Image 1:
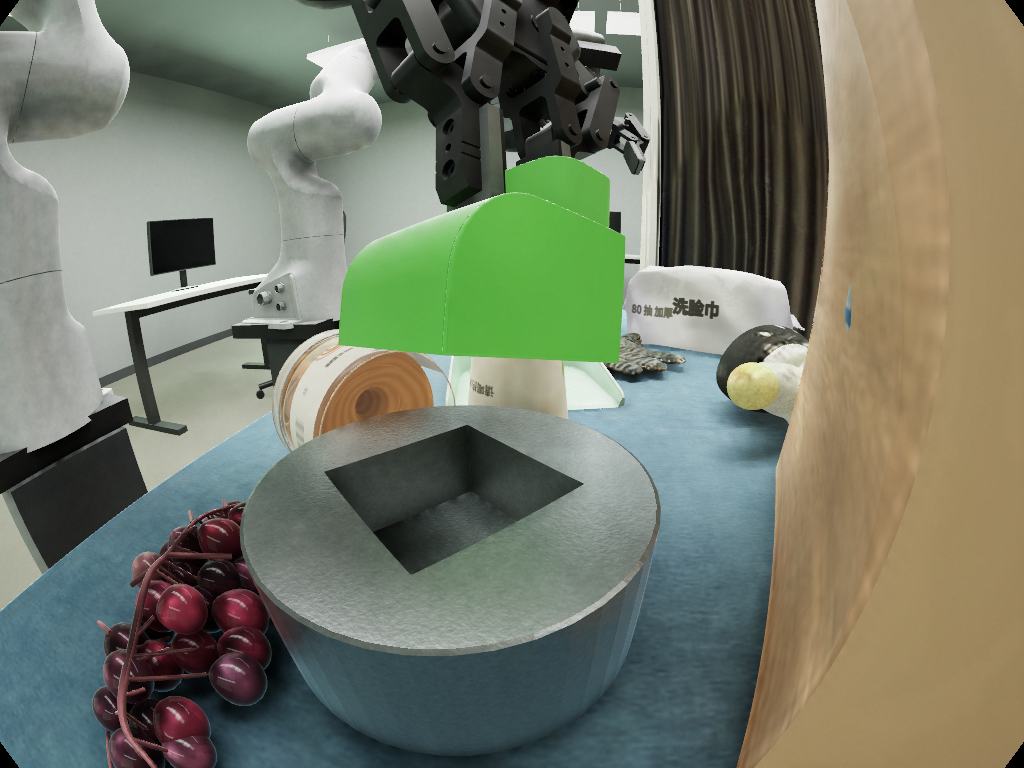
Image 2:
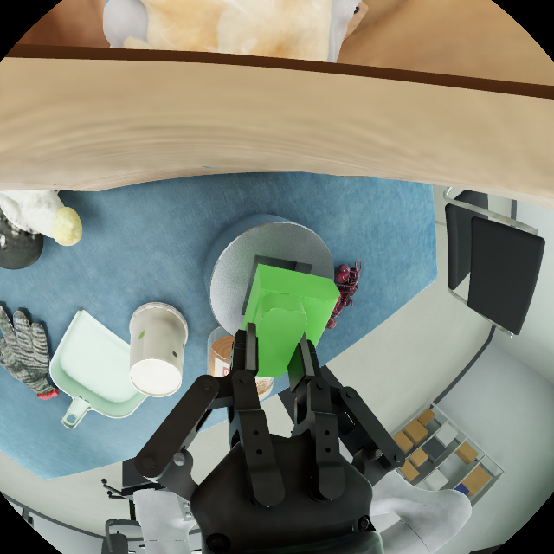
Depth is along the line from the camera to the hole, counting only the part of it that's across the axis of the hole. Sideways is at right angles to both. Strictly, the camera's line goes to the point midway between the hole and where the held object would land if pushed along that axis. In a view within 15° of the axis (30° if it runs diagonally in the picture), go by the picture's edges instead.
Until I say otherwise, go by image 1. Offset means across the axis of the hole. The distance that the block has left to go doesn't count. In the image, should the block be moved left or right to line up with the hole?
Left
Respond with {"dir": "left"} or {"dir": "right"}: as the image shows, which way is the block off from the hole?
{"dir": "right"}
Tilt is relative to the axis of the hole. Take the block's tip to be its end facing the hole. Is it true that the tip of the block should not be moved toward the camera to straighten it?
Yes
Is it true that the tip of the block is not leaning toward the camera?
No
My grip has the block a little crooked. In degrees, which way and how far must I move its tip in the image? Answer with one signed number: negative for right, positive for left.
-6.2°
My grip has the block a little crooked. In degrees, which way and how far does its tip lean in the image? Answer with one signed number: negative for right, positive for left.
6.2°
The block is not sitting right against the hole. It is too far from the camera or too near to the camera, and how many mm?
Too far from the camera, by 2.4 mm.
